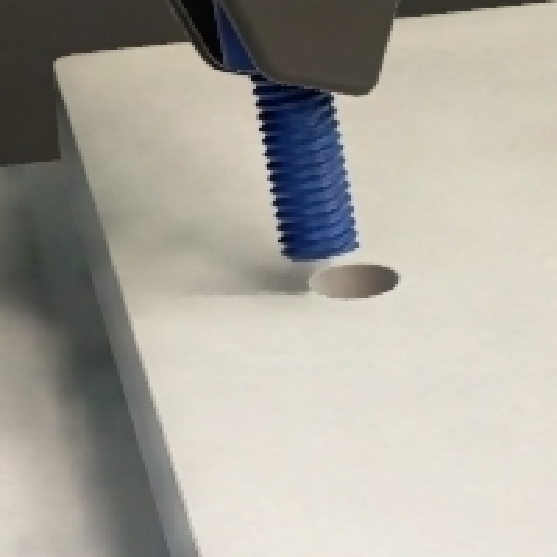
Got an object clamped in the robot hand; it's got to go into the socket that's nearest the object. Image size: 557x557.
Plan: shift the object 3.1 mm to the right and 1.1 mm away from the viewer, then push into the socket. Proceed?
No. Swing the object's back end 6° to the right and 10° toward the viewer, pivoting on its lower end. Then make that move, and push it straight in.
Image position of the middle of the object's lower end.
(320, 251)
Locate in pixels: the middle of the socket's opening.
(353, 280)
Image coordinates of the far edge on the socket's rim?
(352, 263)
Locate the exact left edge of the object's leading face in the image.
(281, 258)
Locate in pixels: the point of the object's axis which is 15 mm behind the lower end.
(295, 106)
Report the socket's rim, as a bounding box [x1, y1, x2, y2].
[309, 263, 398, 297]
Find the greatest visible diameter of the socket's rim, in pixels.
89 px
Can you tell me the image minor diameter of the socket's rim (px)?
34 px
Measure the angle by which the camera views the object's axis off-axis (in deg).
78°
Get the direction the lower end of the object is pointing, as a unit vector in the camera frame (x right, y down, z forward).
[0.16, 0.95, 0.26]
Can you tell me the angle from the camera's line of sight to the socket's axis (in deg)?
67°
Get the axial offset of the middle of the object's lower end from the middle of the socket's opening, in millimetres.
3.8 mm
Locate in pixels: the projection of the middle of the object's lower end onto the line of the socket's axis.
(351, 245)
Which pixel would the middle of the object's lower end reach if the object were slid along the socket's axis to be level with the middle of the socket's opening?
(323, 286)
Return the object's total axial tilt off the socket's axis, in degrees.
12°
